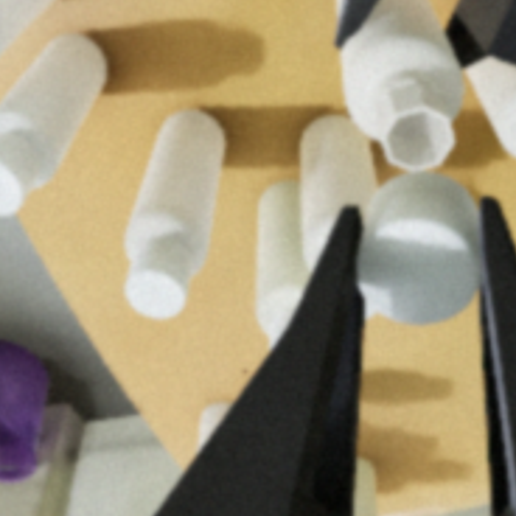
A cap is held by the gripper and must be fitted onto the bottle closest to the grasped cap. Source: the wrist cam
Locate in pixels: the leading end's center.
(422, 222)

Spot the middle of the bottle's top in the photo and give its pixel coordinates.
(418, 140)

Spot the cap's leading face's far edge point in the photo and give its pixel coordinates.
(434, 269)

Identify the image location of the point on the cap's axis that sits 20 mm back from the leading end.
(418, 269)

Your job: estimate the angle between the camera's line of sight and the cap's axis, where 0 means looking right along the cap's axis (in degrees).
28°

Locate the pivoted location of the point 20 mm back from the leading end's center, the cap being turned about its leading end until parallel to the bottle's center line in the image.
(437, 279)

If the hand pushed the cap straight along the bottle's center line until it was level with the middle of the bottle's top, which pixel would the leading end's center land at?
(403, 145)

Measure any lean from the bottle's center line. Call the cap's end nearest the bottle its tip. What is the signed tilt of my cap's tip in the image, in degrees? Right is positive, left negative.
8°

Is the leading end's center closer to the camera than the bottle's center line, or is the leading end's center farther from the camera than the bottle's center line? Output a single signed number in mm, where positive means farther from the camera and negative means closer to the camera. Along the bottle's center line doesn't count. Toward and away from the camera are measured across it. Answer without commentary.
+0.5

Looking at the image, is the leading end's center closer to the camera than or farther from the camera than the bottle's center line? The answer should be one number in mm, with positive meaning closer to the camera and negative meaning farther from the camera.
-0.5

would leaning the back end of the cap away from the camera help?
yes

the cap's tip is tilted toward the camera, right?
no

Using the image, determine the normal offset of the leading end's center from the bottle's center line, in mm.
4.2 mm
